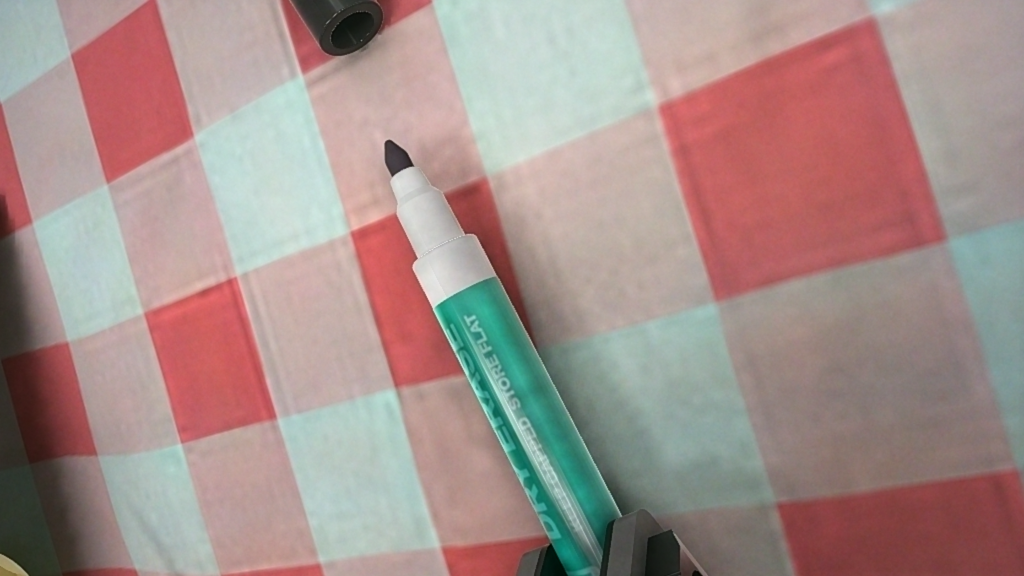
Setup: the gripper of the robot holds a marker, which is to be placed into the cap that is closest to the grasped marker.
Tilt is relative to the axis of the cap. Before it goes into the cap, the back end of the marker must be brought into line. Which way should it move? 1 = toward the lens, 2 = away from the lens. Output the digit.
1
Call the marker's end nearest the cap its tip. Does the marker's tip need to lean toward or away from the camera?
It needs to lean away from the camera.
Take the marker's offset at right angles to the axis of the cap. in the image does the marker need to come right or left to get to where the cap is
right
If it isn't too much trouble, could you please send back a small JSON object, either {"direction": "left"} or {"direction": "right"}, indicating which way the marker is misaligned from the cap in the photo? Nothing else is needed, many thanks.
{"direction": "left"}
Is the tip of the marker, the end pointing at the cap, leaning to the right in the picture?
Yes
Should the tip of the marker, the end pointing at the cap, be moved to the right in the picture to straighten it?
No
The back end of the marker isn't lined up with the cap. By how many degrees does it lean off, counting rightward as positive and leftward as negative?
-7.4°
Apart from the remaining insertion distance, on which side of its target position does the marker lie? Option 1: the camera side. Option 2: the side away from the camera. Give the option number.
1
